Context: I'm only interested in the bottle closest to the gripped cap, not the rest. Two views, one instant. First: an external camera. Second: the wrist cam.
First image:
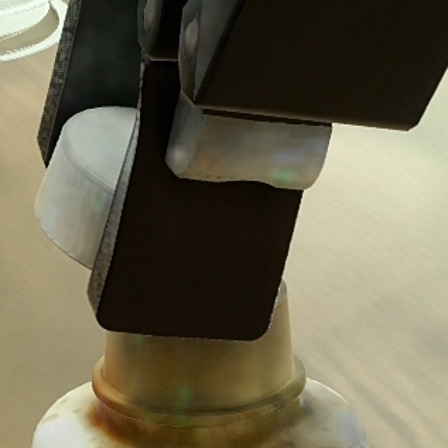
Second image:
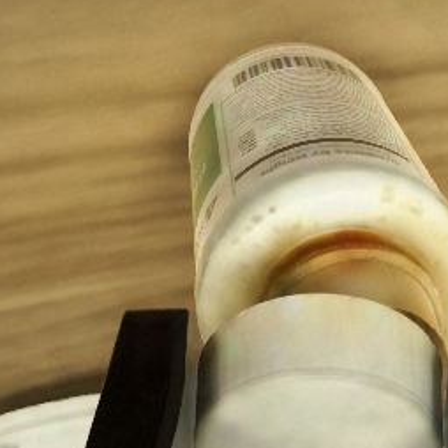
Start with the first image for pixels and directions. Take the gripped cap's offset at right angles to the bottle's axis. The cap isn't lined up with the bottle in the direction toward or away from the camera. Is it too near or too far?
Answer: Too near
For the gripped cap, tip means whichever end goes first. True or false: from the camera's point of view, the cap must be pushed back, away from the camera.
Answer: True
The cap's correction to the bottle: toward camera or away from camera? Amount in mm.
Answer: Away from camera, 9 mm.
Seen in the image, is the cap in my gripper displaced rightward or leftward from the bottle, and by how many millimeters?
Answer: Leftward, 7 mm
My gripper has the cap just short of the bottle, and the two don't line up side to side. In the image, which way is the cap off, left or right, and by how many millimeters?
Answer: Left, 7 mm
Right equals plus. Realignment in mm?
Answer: 7 mm
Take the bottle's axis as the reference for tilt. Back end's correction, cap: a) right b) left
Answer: b
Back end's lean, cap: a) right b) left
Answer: a
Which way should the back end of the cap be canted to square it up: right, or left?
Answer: It should be canted left.
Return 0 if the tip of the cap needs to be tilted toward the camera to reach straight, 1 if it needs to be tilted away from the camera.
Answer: 0
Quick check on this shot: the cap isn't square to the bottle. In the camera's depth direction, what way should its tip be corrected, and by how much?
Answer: Toward the camera, 4°
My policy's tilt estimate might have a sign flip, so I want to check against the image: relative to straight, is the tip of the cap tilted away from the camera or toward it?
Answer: The tip is tilted away from the camera.
